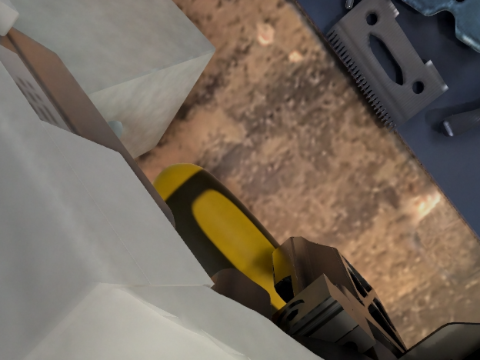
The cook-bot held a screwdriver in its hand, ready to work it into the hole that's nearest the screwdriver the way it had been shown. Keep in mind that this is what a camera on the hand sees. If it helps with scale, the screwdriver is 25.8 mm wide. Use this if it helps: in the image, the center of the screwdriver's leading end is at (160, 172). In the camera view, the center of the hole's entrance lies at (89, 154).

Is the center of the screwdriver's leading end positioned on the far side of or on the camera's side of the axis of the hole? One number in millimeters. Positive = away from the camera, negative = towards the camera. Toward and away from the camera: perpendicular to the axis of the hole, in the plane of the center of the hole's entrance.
14.1
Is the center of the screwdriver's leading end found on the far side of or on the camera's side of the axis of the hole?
Far side
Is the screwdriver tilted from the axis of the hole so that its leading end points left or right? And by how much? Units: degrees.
Right, 0.5°
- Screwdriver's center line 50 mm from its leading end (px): (263, 282)
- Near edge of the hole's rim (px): (75, 142)
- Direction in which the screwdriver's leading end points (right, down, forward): [-0.68, -0.73, -0.08]
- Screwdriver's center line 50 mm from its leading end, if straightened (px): (264, 281)
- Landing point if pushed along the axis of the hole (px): (128, 138)
